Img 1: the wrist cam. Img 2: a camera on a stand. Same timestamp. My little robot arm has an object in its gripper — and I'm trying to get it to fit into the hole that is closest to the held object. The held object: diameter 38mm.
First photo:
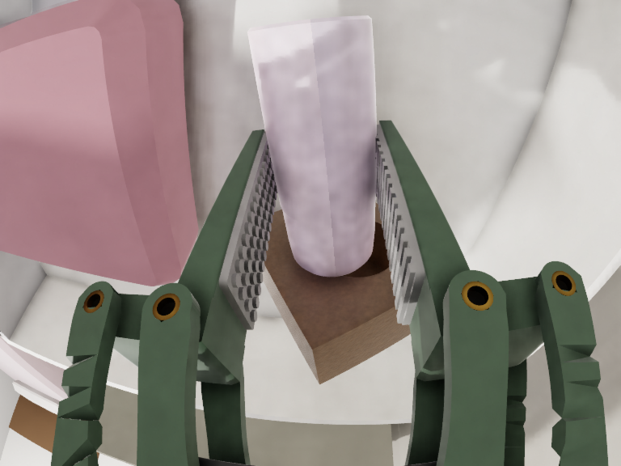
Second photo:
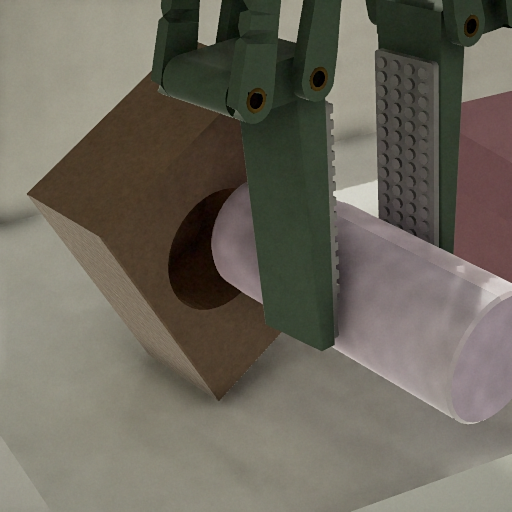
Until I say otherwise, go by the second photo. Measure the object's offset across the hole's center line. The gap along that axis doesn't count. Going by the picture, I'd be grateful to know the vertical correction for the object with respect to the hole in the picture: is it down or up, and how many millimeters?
Down, 10.7 mm
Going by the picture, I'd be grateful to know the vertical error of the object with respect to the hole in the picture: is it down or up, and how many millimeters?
Up, 10.7 mm
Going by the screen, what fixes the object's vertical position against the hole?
Bring it lower
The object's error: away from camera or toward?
Away from the camera.
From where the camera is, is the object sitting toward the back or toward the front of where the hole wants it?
back
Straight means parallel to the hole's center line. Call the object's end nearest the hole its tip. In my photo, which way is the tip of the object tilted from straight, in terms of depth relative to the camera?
Toward the camera
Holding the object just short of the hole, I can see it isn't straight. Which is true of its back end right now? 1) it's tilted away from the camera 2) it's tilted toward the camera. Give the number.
1
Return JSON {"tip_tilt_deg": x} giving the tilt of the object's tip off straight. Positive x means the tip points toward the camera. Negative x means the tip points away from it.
{"tip_tilt_deg": 2}
